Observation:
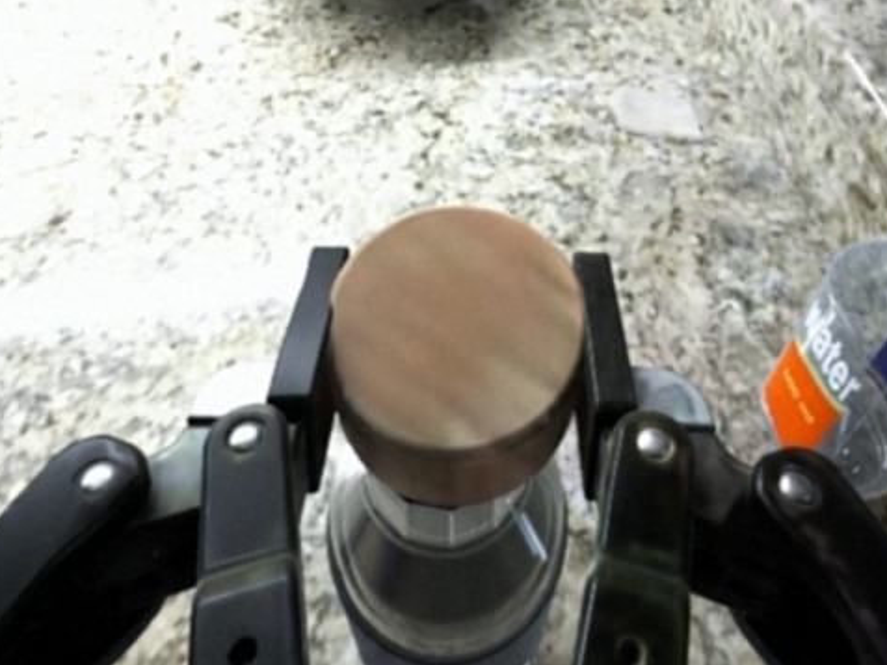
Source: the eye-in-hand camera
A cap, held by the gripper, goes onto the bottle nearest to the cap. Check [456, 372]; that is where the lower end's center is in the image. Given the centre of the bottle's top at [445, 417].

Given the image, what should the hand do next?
Shift the cap 2.4 mm left and 5.6 mm to the far side. Then guide it straight on.
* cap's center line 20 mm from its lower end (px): [456, 321]
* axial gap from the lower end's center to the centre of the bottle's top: 33.9 mm
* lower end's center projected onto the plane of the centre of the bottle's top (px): [456, 442]
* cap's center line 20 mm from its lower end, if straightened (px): [457, 320]
